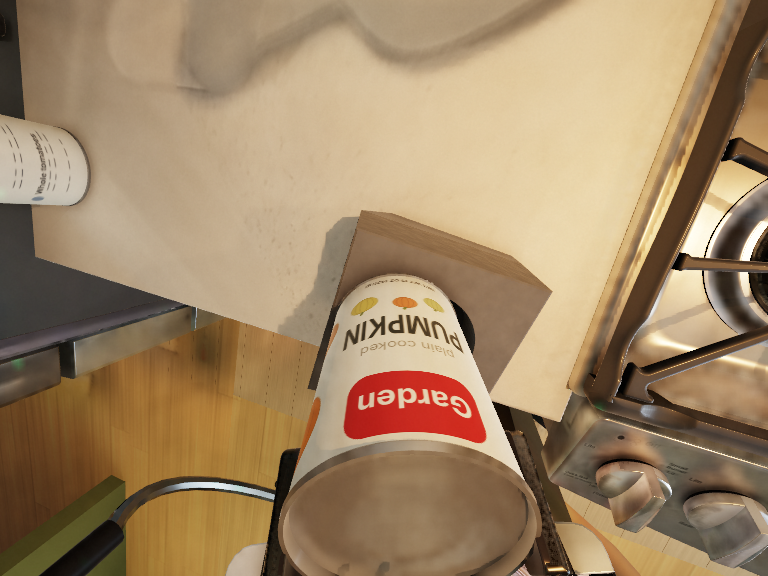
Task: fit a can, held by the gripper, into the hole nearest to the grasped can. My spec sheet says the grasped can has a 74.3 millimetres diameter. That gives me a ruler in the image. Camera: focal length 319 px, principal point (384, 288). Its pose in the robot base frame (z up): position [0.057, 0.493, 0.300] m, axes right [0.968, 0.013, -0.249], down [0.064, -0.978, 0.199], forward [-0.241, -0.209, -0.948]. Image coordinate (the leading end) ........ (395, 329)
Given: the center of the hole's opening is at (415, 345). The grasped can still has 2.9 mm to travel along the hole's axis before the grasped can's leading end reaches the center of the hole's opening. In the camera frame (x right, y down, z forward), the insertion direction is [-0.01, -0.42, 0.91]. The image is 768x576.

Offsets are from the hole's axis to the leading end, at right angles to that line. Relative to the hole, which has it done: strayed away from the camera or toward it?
toward

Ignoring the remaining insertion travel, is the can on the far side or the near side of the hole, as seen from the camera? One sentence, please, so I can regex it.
It is on the near side.

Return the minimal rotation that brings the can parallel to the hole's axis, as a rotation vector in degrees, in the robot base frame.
[0, 0, 0]

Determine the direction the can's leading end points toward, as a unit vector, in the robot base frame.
[-0.25, 0.22, -0.94]

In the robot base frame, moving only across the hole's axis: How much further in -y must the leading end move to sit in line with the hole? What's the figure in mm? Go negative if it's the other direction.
13.2

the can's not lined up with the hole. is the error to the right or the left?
to the left

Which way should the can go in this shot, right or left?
It should go right.

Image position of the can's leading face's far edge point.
(401, 377)

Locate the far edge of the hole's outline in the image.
(420, 390)

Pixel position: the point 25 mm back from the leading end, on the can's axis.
(396, 354)

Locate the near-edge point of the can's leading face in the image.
(387, 272)

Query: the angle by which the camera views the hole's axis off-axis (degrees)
36

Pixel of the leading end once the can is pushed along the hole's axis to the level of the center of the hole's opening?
(395, 326)

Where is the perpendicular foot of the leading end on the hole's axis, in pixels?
(415, 348)
